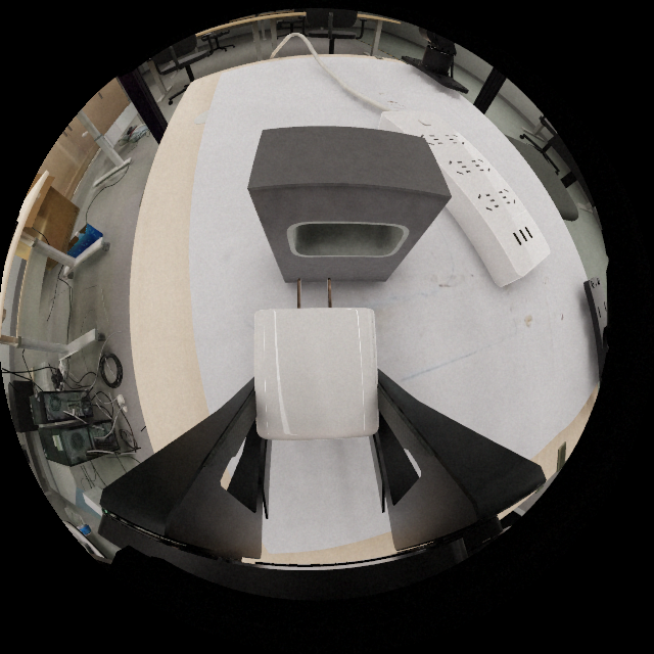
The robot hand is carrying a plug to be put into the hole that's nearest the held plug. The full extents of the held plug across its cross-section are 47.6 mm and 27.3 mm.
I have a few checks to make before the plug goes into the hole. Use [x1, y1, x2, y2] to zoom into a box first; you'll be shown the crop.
[170, 170, 470, 470]
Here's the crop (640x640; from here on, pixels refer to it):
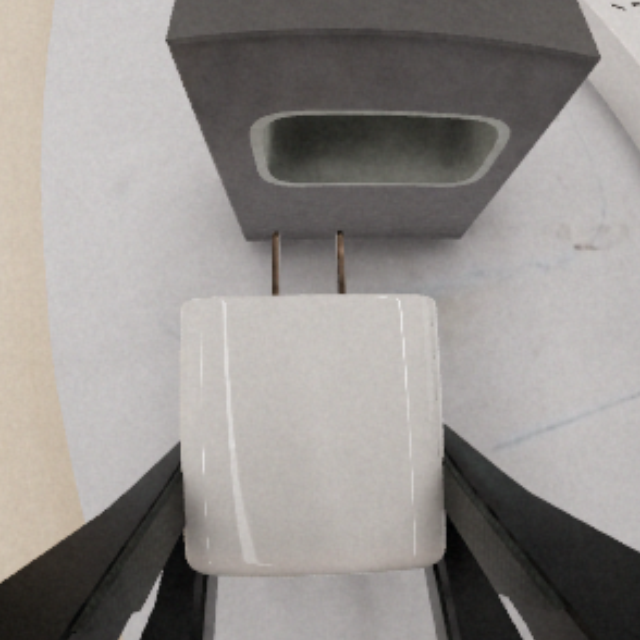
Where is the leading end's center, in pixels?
(307, 232)
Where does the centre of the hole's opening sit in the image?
(379, 152)
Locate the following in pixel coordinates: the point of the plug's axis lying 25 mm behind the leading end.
(309, 352)
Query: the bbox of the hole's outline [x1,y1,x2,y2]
[261, 114, 498, 183]
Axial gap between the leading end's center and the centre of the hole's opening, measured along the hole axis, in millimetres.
17.8 mm
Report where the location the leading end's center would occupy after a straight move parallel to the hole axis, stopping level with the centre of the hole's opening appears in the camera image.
(306, 158)
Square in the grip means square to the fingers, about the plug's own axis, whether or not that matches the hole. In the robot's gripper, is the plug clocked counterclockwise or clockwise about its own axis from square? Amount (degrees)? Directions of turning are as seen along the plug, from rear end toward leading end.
1° clockwise
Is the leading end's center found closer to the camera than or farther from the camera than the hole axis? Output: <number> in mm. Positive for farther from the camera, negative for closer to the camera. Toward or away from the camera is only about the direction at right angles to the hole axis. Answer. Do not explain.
1.0
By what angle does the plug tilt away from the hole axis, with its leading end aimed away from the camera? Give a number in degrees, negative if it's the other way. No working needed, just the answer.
1
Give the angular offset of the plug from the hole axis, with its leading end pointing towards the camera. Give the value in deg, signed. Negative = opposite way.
-1
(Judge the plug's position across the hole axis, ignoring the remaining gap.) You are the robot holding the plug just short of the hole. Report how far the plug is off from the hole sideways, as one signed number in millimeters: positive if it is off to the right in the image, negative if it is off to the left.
-15.9 mm
